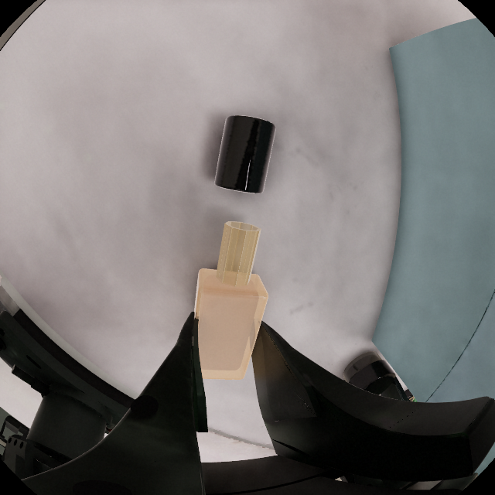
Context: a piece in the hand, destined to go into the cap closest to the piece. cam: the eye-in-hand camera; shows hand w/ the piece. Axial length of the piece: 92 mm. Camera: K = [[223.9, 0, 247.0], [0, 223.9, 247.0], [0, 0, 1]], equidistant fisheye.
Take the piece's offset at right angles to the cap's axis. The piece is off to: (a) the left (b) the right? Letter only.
b
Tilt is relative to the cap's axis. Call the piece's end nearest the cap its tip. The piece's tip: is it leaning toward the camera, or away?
away
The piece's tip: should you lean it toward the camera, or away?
toward
